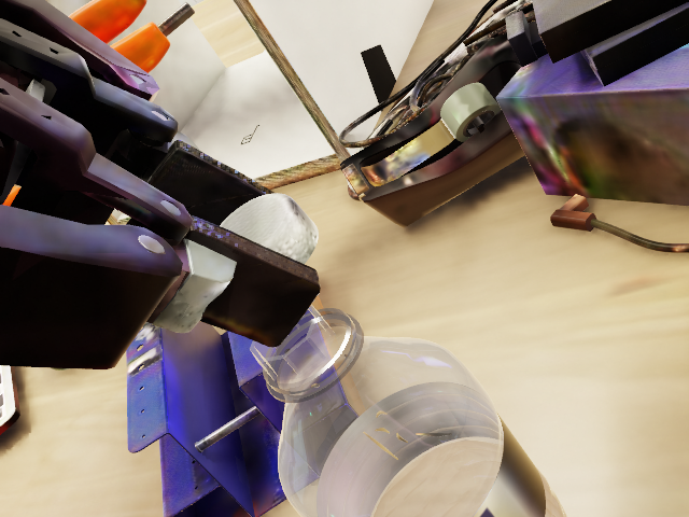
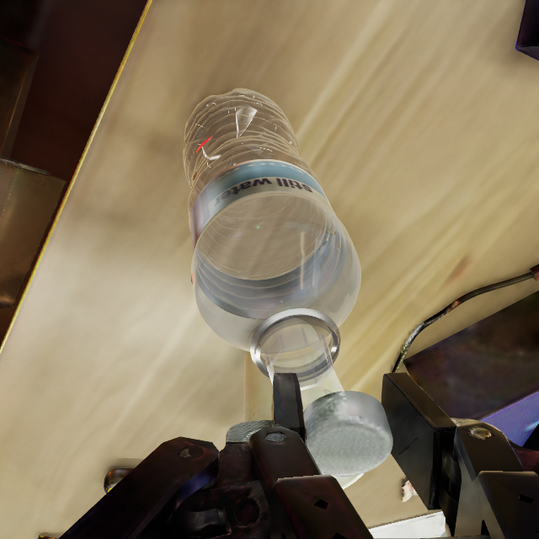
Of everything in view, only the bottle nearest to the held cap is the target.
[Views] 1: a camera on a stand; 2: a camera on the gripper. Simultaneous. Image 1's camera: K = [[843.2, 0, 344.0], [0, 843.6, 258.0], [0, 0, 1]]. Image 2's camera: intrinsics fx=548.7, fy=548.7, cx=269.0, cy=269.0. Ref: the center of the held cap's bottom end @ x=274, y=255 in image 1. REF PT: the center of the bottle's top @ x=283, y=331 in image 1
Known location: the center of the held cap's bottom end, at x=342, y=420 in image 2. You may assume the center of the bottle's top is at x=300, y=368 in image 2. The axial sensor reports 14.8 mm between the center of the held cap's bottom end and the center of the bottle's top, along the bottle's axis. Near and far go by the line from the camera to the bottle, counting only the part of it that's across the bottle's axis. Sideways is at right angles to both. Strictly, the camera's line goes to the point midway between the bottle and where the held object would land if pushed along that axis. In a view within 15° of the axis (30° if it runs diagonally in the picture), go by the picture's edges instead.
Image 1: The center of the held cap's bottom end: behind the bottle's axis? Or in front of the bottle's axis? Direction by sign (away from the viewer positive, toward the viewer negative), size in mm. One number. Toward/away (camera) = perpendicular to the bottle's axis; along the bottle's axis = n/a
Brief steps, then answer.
Image 1: leading end at x=274, y=255, bottle at x=283, y=331
Image 2: leading end at x=342, y=420, bottle at x=300, y=368
Let g be the gap along the axis, d the offset away from image 1's camera, and s the offset to the right in image 1
s ≈ 10.4 mm
In image 1 it looks 16.6 mm out along the axis: 0.85 g + 0.53 d - 0.01 s = 16.6
In image 2 it looks 8.1 mm across the axis (right is positive): 1.0 d = 8.1
Solving: g = 14.6 mm, d = 8.1 mm
Final answer: 8.1

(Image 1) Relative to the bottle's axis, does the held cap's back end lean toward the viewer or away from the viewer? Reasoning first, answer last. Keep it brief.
If it were straight, the held cap would be seen about 62° from end-on
It's seen about 58° from end-on
Its back end leans 62 - 58 = 4° toward the viewer, so its leading end points away from the viewer
Final answer: toward

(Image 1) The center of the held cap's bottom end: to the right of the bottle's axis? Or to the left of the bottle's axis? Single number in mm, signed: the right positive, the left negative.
10.4
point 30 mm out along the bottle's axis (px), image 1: x=216, y=249
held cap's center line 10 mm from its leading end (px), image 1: x=253, y=228
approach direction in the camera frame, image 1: [0.51, 0.70, 0.51]
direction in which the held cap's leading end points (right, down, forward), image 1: [0.48, 0.66, 0.57]
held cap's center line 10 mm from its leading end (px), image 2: x=348, y=449
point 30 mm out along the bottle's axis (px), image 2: x=322, y=450
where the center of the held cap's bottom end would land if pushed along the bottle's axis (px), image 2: x=331, y=383
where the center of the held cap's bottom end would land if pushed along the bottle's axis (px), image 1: x=304, y=293

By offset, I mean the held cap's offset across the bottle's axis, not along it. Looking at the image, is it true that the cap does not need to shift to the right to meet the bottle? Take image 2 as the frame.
Yes

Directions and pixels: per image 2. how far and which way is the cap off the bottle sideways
7.7 mm right
